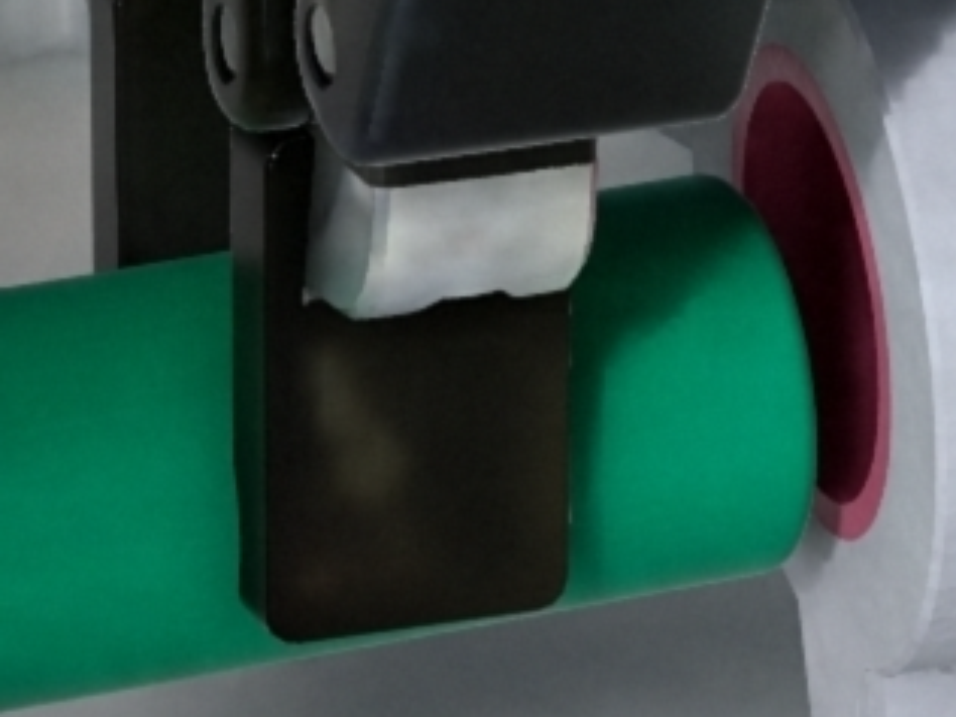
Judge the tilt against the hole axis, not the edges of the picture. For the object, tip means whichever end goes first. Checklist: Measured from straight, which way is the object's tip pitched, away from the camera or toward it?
The tip is pitched 4° away from the camera.

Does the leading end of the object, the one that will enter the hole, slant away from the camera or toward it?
away

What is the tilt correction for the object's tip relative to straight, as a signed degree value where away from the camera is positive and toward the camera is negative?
-4°

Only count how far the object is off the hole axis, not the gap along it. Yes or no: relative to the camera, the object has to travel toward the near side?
Yes

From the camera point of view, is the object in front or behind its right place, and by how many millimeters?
Behind, 4.2 mm

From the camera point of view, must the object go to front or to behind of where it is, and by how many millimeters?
To front, 4.2 mm

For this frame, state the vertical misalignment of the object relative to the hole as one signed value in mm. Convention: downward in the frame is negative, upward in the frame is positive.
-4.7 mm

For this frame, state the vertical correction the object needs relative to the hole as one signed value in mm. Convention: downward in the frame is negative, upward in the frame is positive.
+4.7 mm

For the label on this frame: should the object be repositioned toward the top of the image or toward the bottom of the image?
Top
